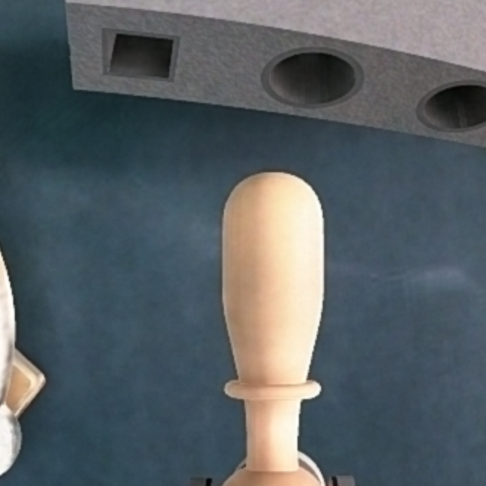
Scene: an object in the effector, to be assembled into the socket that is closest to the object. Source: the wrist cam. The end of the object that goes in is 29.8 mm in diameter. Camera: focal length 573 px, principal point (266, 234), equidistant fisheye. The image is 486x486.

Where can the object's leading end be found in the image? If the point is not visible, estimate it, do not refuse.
(273, 175)

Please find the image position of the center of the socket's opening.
(312, 79)

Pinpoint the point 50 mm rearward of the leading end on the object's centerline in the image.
(272, 340)

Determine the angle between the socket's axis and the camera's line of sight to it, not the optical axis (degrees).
53°

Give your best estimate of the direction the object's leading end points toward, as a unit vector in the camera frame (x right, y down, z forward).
[0.00, -0.98, 0.17]

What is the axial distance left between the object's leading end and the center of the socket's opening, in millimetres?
41.5 mm

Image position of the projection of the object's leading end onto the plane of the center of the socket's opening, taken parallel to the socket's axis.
(274, 68)

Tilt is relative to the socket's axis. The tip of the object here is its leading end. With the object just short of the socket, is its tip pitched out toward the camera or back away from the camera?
Out toward the camera

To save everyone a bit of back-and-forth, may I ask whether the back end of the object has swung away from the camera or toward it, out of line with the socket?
Away

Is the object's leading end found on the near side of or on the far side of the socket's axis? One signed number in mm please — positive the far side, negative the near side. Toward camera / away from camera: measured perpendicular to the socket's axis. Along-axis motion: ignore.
-7.0
